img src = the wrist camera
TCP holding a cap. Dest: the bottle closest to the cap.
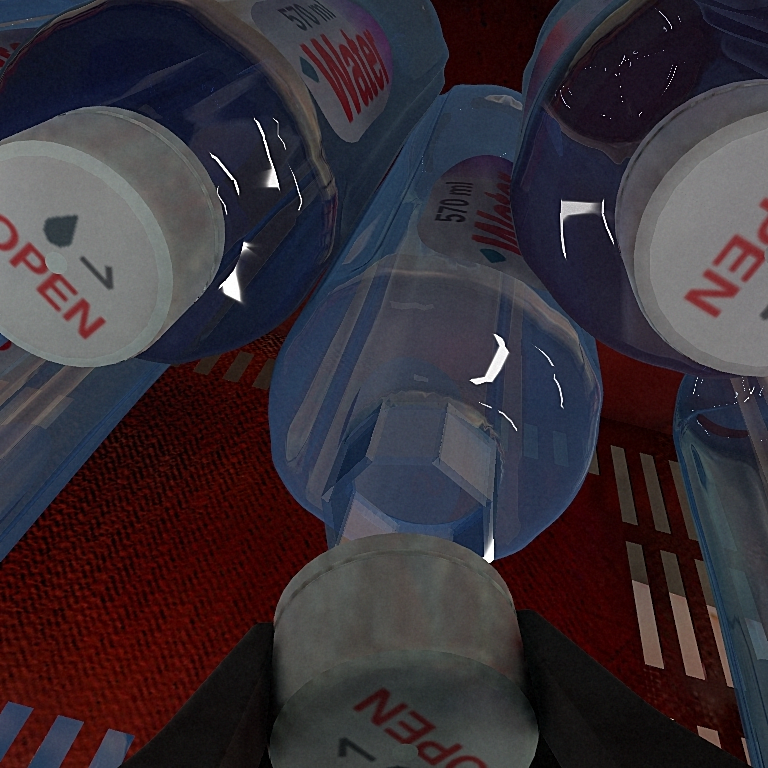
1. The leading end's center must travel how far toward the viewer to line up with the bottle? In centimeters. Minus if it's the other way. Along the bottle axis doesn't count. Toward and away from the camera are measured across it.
0.5
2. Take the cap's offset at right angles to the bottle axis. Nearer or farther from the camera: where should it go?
nearer
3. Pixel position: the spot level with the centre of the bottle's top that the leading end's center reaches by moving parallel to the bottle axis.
x=408, y=554
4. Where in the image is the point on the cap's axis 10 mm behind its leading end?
x=399, y=685
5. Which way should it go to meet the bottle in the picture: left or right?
Left
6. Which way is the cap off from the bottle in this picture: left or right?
right
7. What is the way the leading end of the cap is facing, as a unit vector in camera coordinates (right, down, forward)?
[-0.05, -0.48, 0.88]
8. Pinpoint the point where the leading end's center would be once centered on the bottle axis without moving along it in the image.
x=392, y=598
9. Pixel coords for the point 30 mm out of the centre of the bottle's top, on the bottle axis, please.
x=374, y=688
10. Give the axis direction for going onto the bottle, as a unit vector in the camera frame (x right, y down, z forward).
[0.15, -0.47, 0.87]
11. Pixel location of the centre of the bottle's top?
x=407, y=528
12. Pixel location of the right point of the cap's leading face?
x=511, y=634
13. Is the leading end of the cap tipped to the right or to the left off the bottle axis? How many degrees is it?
12 degrees left
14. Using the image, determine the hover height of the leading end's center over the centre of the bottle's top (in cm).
1.5
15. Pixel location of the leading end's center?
x=394, y=626
